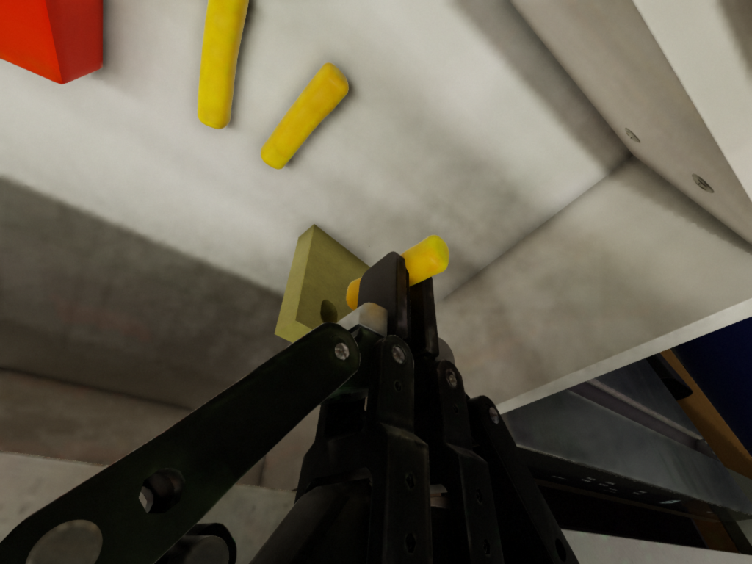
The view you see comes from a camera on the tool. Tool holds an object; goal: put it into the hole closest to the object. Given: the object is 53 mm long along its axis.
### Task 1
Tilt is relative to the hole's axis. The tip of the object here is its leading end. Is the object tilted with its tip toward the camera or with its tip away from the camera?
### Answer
It's tilted 13° with its tip away from the camera.
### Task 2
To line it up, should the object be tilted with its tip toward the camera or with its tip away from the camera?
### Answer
Tilt it 13° with its tip toward the camera.
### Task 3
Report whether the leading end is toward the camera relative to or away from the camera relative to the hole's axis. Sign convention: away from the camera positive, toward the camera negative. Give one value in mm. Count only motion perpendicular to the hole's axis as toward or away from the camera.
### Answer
-9.5
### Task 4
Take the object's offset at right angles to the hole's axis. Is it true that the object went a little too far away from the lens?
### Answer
No
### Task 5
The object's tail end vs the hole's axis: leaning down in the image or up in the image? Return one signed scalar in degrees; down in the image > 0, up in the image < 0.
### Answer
3
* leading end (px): (351, 298)
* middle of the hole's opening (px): (329, 314)
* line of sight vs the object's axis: 43°
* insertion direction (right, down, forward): [-0.74, 0.47, 0.48]
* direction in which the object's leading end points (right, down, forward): [-0.65, 0.35, 0.67]
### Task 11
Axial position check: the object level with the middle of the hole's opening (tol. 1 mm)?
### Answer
no
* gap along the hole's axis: 23.9 mm
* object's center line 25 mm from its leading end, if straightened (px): (393, 272)
